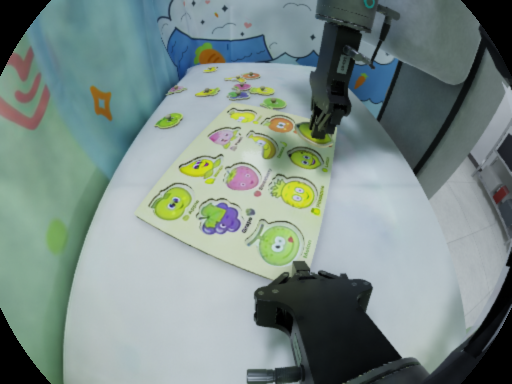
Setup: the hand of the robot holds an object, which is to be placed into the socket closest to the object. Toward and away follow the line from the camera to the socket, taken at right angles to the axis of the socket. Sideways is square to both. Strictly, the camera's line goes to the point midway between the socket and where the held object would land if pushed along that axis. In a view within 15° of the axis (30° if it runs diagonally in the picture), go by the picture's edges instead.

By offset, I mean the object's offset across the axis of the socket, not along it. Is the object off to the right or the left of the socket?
It's off to the right.
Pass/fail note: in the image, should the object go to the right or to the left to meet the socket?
To the left
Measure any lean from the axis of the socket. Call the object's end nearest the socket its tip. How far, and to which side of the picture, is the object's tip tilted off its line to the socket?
10° to the left
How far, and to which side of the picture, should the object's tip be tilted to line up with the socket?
10° to the right
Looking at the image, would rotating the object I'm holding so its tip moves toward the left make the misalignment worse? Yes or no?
Yes
